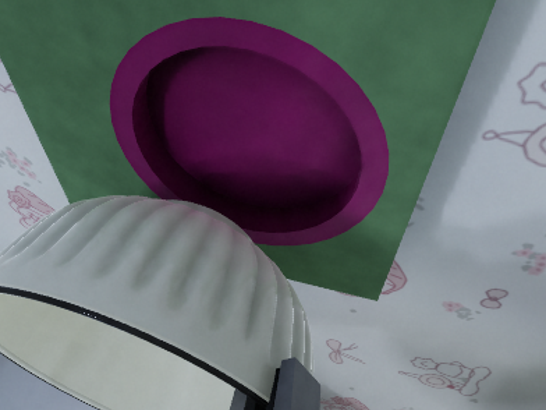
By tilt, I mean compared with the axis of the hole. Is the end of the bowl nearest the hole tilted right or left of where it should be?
right
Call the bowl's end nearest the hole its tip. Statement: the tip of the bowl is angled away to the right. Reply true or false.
true
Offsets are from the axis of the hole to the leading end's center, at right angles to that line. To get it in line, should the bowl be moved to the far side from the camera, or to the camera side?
To the camera side, 32.9 mm.
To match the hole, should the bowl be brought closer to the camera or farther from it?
Closer
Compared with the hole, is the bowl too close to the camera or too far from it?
Too far
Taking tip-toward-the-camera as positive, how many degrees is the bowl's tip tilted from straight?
3 degrees
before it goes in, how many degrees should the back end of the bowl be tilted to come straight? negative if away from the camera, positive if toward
+3°
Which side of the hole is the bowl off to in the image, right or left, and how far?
Left, 1.4 mm
